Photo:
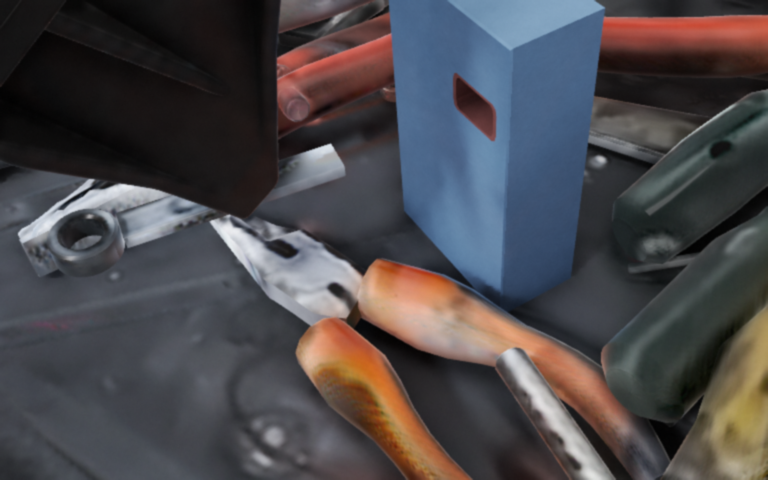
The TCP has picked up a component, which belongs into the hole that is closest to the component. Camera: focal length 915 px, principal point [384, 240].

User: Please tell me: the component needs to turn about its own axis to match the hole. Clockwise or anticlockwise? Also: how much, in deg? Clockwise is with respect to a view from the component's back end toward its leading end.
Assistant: 1° anticlockwise

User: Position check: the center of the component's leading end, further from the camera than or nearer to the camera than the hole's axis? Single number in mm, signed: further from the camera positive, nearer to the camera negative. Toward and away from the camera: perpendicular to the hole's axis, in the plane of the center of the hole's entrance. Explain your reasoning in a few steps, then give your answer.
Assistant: Leading end at [338, 159], hole at [474, 107]
Gap along the axis ≈ 33.1 mm
Pushed straight in, it lands at [456, 105]
Its miss has a component of 15.2 px further from the camera
Scale that way ≈ 1.87 px/mm
Offset = 15.2 / 1.87 = 8.1 mm
Answer: +8.1

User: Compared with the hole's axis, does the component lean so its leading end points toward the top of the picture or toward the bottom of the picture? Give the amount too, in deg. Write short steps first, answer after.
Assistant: Leading end at [338, 159]
50 mm back along its center line: [124, 230]
If it were straight, that would be at [134, 252]
The difference has a component of 24.3 px toward the top of the picture
At about 4.68 px/mm, that's 24.3 / 4.68 = 5.2 mm
Its back end leans asin(5.2 / 50) = 6° that way, so its leading end points toward the bottom of the picture
Answer: 6° down

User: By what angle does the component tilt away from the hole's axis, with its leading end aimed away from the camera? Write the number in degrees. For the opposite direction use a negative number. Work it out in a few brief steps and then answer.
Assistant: If it were straight, the component would be seen about 72° from end-on
It's seen about 77° from end-on
Its back end leans 77 - 72 = 5° further from the camera, so its leading end points nearer to the camera
Answer: -5

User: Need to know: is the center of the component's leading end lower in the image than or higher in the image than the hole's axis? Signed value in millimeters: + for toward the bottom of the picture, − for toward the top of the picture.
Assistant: -2.0
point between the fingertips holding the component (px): [251, 181]
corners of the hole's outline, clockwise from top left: [455, 75], [493, 108], [492, 139], [456, 106]
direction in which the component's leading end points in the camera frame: [0.91, -0.33, 0.24]
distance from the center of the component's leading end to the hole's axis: 8.4 mm
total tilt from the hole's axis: 8°
